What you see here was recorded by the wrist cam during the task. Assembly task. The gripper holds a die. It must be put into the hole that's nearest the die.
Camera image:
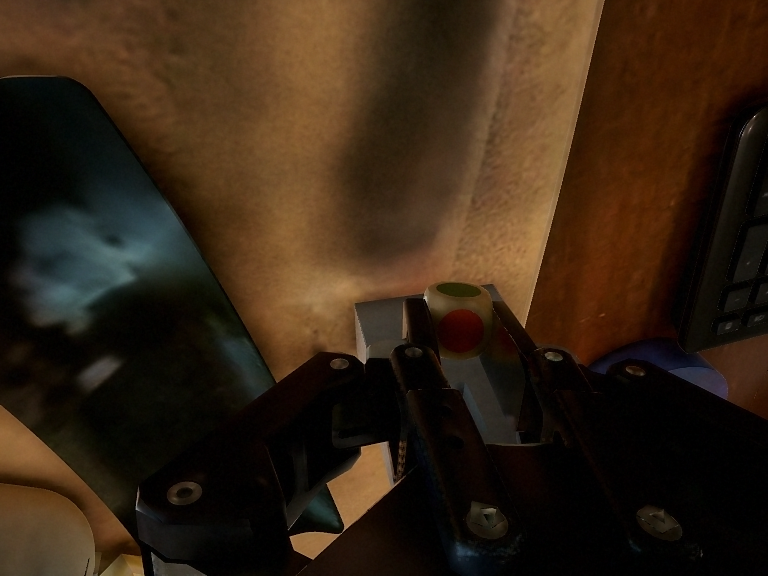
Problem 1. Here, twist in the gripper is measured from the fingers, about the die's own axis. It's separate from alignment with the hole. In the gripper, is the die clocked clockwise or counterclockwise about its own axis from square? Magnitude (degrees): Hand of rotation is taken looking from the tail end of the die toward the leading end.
1° clockwise
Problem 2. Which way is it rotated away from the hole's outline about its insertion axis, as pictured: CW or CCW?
CW
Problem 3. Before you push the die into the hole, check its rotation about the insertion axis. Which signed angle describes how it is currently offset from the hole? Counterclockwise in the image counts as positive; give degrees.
-11°
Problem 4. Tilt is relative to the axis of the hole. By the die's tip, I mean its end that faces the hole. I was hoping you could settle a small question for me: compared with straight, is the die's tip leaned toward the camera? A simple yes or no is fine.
Yes
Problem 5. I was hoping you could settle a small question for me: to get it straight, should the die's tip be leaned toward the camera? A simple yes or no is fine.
No
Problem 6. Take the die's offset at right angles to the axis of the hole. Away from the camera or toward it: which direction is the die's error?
Away from the camera.
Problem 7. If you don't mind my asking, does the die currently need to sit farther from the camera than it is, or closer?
closer
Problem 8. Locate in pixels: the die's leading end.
(452, 347)
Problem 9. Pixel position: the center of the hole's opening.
(445, 410)
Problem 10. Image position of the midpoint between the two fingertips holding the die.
(453, 326)
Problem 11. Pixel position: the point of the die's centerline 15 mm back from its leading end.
(456, 306)
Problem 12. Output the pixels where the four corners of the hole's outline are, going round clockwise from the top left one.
(406, 391), (465, 381), (488, 431), (423, 443)
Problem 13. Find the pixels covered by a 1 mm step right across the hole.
2.7
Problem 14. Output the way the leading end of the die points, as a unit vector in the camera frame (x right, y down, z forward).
[-0.05, 0.95, 0.31]
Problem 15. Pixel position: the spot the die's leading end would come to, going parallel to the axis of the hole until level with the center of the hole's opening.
(447, 400)
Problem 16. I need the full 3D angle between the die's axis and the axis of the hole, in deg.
19
